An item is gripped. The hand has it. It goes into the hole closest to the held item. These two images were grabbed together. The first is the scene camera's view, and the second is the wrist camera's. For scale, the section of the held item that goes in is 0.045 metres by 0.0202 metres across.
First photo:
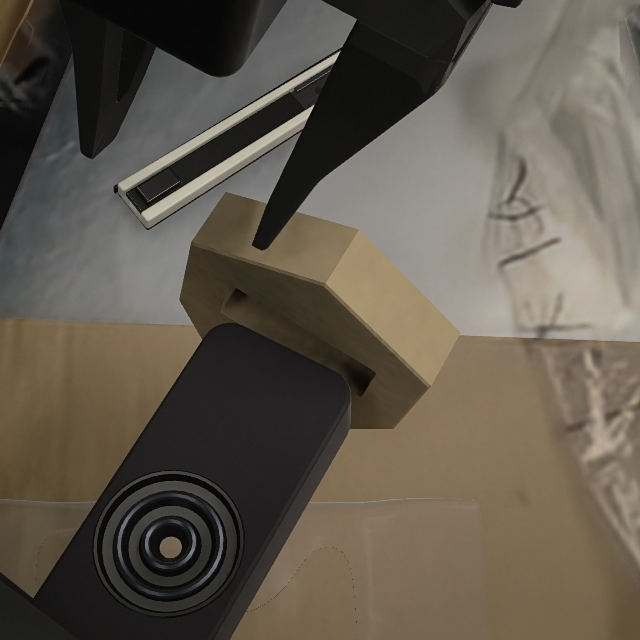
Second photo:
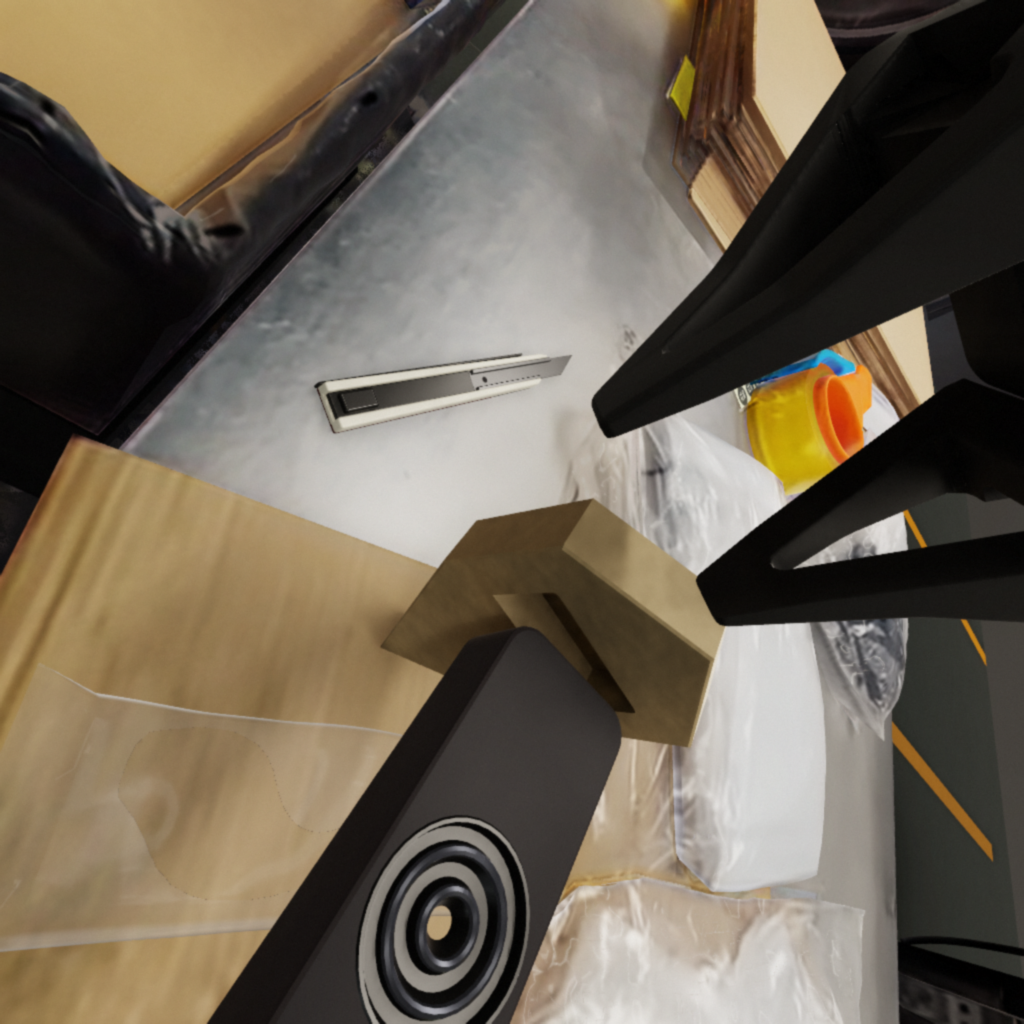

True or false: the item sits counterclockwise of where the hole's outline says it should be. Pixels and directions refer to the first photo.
True.
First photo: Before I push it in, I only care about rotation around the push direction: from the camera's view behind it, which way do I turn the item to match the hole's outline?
Clockwise
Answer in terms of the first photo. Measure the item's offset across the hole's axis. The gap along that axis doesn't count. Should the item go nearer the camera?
Yes
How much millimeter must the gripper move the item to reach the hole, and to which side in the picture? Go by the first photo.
1 mm to the left
